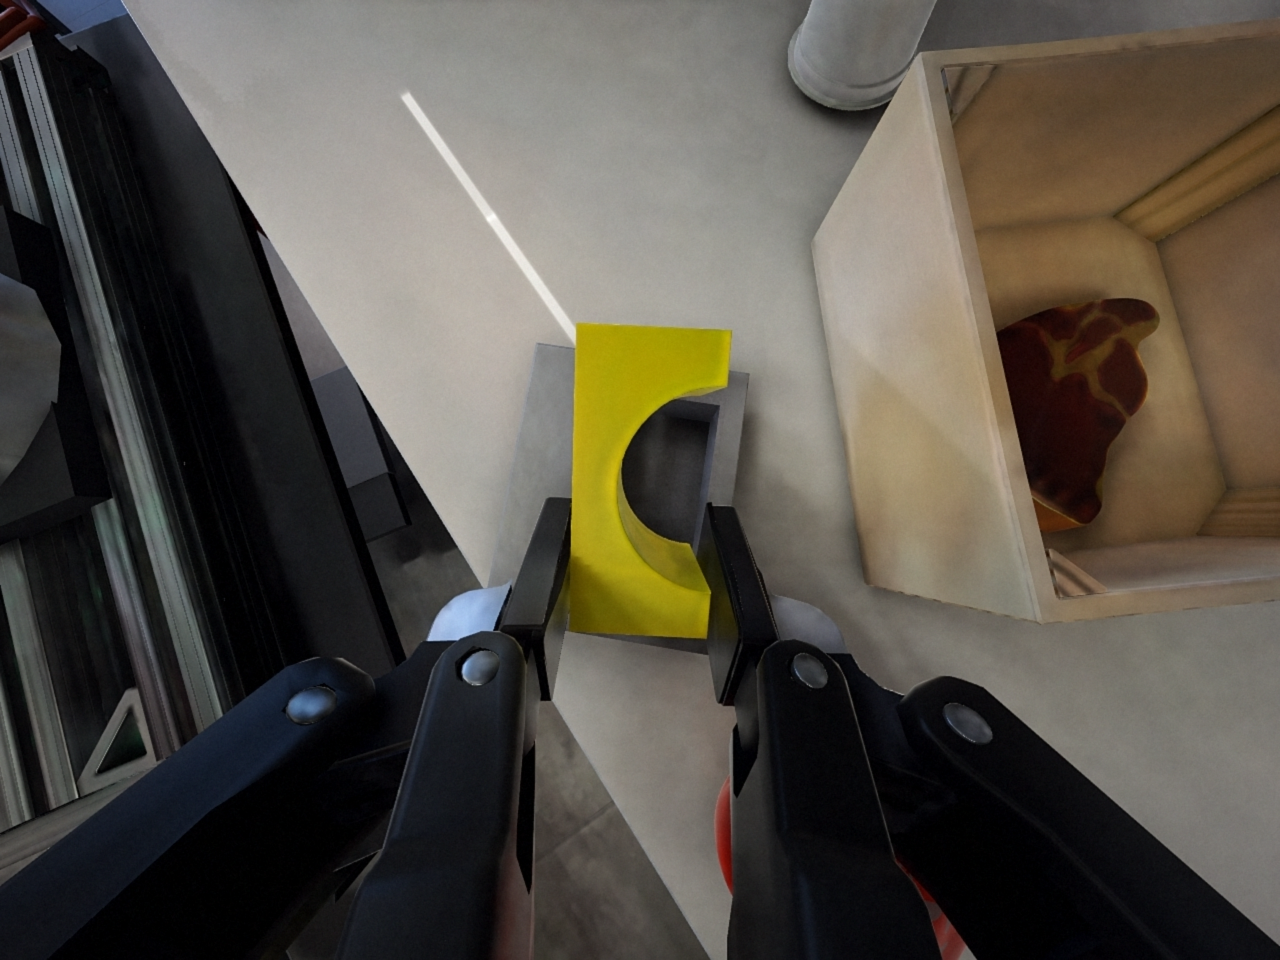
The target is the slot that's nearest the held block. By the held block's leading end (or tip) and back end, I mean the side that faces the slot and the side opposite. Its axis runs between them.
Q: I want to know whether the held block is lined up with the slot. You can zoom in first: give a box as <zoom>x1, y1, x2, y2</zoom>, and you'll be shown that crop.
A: <zoom>400, 280, 800, 680</zoom>
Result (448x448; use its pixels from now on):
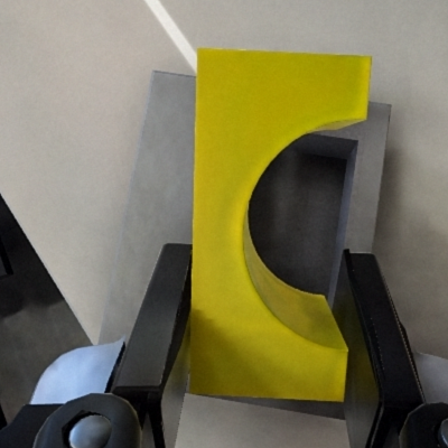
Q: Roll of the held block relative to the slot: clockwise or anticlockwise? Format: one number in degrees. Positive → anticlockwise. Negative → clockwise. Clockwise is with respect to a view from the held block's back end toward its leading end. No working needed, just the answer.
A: 6
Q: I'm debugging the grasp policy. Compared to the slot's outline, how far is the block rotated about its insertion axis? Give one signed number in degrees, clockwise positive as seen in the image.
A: -6°
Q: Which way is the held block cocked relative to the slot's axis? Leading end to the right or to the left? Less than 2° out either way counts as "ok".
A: ok
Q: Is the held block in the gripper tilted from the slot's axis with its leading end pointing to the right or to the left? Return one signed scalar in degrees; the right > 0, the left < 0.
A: -2
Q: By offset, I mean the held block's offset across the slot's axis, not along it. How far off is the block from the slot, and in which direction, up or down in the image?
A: 6.1 mm up
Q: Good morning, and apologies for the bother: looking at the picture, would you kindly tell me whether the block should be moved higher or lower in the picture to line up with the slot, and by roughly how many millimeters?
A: Lower, by 6.1 mm
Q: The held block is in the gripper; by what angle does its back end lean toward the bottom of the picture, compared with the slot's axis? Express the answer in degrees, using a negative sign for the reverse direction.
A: 16
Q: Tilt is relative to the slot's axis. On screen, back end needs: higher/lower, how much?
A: Higher, 16°
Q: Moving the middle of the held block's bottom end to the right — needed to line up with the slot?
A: Yes
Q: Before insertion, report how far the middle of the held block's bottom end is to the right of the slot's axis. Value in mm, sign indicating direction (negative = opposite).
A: -4.7
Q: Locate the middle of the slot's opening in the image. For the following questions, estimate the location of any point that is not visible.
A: (289, 241)
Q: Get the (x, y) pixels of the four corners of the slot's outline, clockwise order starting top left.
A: (254, 124), (358, 140), (327, 366), (216, 347)
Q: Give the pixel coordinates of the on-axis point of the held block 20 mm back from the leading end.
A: (273, 224)
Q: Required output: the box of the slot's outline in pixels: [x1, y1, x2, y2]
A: [216, 124, 358, 366]
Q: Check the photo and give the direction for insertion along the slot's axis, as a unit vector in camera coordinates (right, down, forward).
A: [0.02, 0.12, 0.99]
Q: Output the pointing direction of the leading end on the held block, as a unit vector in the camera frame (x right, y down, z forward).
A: [-0.01, -0.16, 0.99]
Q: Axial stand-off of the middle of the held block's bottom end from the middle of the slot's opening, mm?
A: Can't tell exactly from nearly end-on: roughly 6 to 19 mm. A look from the side would help.
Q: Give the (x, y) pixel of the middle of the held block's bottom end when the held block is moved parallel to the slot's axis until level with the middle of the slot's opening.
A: (272, 219)
